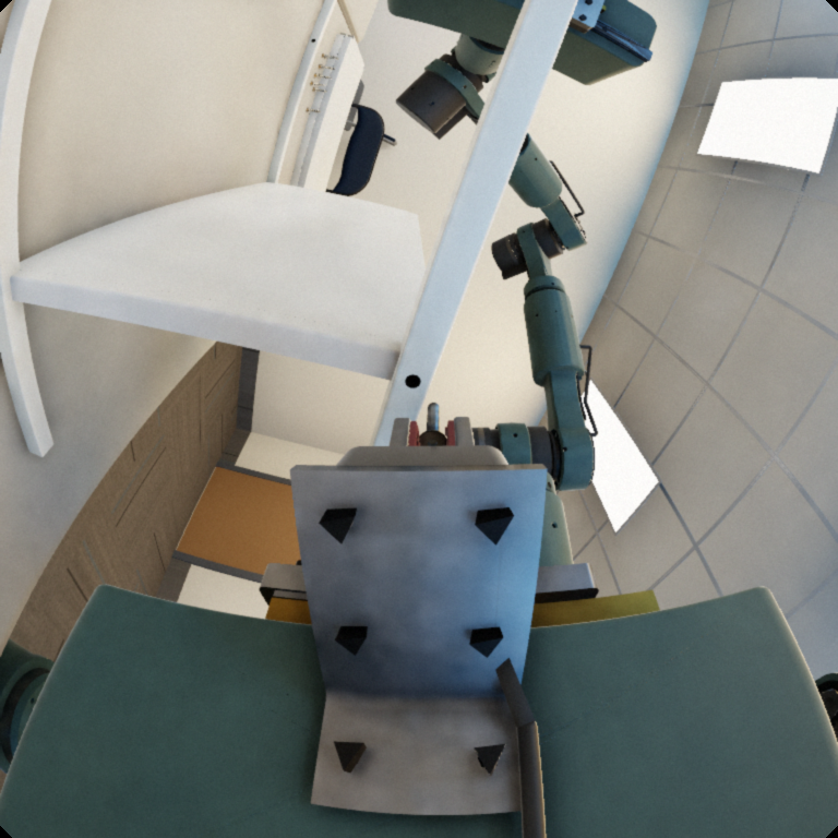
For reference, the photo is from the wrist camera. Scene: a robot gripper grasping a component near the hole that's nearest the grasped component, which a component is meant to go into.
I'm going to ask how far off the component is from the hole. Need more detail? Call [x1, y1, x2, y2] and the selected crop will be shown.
[340, 330, 480, 470]
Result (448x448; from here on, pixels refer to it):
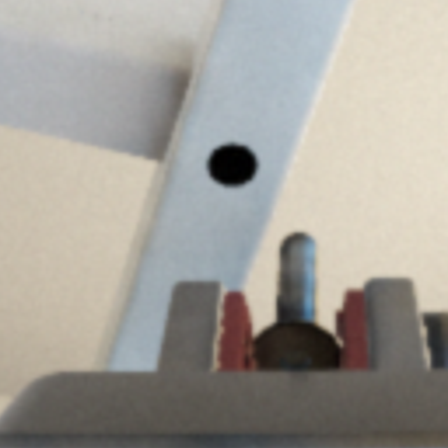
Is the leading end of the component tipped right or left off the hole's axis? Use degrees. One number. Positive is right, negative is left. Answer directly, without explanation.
+3
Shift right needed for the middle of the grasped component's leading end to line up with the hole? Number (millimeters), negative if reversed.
-8
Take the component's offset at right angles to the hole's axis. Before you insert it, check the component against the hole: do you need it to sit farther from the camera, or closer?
Closer
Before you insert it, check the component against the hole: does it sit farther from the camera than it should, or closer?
Farther
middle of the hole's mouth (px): (232, 165)
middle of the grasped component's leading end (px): (298, 246)
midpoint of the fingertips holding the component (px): (295, 349)
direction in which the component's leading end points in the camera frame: [0.05, -0.51, 0.86]
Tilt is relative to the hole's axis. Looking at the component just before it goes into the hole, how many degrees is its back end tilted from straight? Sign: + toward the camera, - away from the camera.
+5°
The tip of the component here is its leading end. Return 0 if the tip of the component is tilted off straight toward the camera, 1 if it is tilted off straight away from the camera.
1
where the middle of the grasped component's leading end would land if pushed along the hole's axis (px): (296, 216)
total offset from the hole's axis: 11 mm
